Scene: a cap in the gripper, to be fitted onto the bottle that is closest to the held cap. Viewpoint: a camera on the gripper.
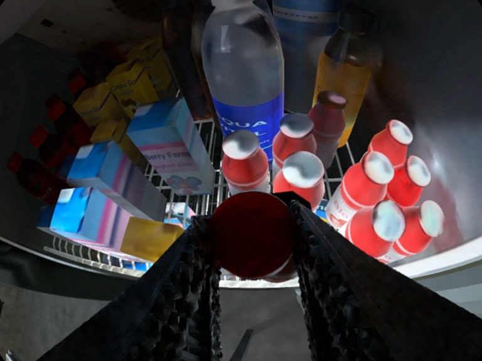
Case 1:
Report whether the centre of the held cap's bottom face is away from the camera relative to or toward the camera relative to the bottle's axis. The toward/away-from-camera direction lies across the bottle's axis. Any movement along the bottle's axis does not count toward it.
toward
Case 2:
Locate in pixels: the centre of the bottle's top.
(285, 215)
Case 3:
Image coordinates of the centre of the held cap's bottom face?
(254, 240)
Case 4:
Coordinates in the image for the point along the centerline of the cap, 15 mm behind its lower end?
(251, 232)
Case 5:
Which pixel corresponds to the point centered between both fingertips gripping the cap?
(251, 222)
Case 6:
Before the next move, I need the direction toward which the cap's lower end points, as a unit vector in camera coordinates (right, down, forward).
[0.13, 0.45, 0.89]
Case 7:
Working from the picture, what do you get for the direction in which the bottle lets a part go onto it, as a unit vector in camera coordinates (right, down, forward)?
[0.13, 0.50, 0.86]
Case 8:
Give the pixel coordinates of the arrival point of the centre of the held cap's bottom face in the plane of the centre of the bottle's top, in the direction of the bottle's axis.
(255, 242)
